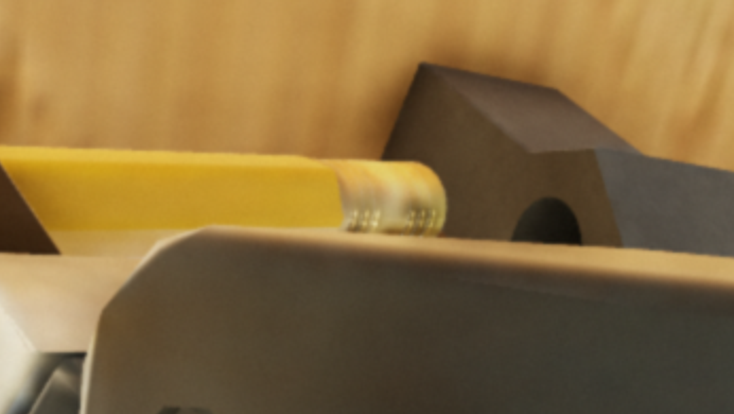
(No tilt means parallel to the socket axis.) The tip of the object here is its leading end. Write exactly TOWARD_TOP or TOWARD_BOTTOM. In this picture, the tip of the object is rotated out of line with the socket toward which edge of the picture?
TOWARD_TOP
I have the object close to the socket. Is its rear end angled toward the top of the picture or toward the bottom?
Bottom
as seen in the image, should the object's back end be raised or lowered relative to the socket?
it should be raised.
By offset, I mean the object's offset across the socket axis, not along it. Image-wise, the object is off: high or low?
High
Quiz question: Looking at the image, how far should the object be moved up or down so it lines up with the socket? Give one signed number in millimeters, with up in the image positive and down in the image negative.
-3 mm
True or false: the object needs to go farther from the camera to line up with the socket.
True
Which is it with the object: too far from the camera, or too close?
Too close to the camera, 3 mm.
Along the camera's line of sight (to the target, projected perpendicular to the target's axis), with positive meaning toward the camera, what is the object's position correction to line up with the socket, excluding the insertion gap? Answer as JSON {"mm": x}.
{"mm": -3}
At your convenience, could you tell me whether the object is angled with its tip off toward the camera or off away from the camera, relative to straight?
Away
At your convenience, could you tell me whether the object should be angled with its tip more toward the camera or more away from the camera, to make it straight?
Toward
